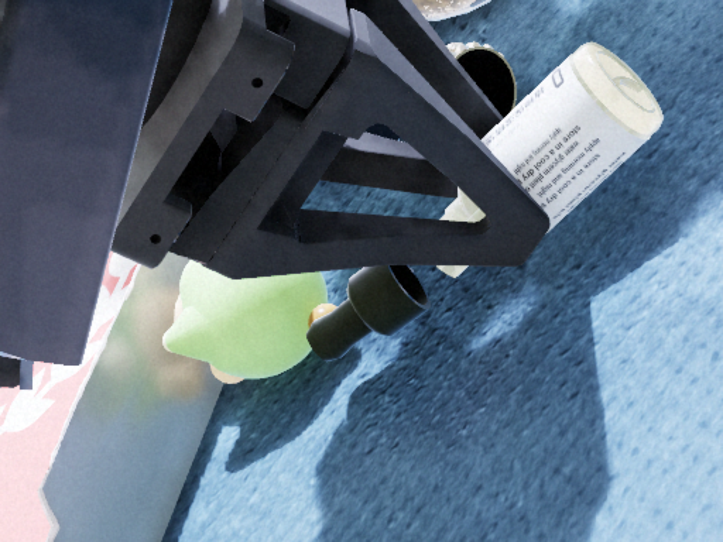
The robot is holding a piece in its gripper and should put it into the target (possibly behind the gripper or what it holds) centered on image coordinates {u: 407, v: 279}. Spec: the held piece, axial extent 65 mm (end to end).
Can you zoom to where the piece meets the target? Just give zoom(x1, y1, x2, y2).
zoom(310, 20, 650, 360)
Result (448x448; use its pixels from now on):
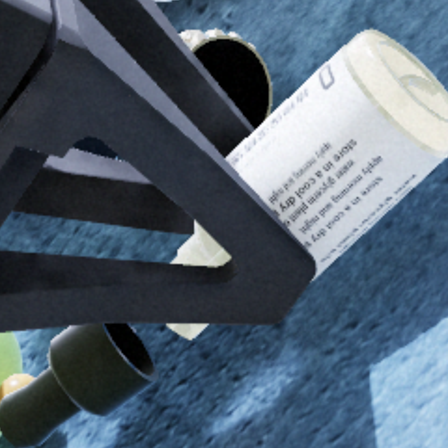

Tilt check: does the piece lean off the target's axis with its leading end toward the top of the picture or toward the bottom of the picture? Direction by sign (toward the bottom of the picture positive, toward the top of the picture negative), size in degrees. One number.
+6

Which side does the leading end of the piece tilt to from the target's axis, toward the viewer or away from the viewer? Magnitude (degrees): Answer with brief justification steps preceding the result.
If it were straight, the piece would be seen about 75° from end-on
It's seen about 71° from end-on
Its back end leans 75 - 71 = 4° toward the viewer, so its leading end points away from the viewer
=> Away, 4°

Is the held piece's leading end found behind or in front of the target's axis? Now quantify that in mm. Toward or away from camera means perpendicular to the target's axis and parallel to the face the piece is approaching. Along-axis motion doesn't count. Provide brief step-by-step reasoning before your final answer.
Leading end at [170, 312], target at [128, 342]
Gap along the axis ≈ 11.5 mm
Pushed straight in, it lands at [122, 347]
Its miss has a component of 7.4 px toward the viewer
Scale that way ≈ 1.48 px/mm
Offset = 7.4 / 1.48 = 5.0 mm
=> In front, 5.0 mm
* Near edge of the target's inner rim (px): [118, 349]
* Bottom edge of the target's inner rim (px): [152, 375]
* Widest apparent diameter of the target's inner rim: 81 px
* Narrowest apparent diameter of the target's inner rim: 23 px
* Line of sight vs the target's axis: 74°
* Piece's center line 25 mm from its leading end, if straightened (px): [275, 234]
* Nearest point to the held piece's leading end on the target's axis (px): [175, 307]
